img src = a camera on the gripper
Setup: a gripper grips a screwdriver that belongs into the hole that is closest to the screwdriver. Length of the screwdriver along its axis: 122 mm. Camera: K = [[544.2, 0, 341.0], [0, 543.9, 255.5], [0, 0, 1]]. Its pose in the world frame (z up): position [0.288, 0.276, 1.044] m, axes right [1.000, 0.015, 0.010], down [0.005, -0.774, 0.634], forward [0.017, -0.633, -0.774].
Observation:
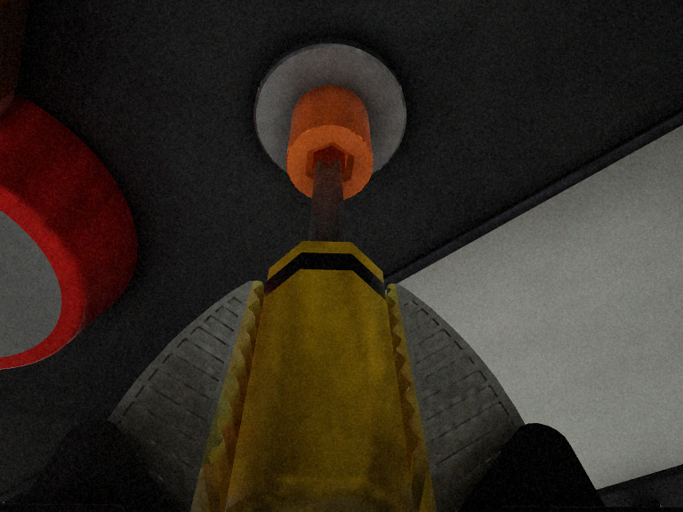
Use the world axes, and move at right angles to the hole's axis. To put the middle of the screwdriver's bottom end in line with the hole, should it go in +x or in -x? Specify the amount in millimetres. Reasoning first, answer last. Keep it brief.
Move right ≈ 0.4 mm, along [1.00, -0.01, 0.00]
Move away from the camera ≈ -0.1 mm, along [-0.01, -1.00, 0.00]
x: 0.4 × 1.0 + -0.1 × -0.01 = 0.4 mm
So: +x, 0.4 mm

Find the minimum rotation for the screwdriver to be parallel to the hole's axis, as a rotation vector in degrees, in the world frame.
[7, 0, 0]

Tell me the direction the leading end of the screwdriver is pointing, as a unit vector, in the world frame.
[0.00, -0.12, -0.99]

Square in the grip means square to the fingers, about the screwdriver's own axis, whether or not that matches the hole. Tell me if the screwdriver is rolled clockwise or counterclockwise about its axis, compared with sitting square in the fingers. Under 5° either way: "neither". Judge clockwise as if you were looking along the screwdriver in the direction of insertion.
neither

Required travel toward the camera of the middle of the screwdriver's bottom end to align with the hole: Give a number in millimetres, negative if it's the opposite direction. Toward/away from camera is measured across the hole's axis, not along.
0.1

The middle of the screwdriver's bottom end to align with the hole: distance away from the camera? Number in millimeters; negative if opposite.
-0.1

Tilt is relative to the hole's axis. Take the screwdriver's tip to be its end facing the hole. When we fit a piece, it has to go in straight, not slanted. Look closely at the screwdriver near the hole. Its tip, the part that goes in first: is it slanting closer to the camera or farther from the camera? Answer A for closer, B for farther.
B

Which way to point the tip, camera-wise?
Toward the camera.

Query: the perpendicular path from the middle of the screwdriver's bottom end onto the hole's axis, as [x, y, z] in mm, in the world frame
[0.4, 0.1, 0.0]
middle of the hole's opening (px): (329, 165)
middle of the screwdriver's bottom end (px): (328, 169)
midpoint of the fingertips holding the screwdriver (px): (325, 314)
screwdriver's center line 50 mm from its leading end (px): (326, 251)
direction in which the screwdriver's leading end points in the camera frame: [-0.01, -0.53, 0.85]
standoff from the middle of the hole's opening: 1.9 mm
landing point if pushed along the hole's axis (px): (328, 166)
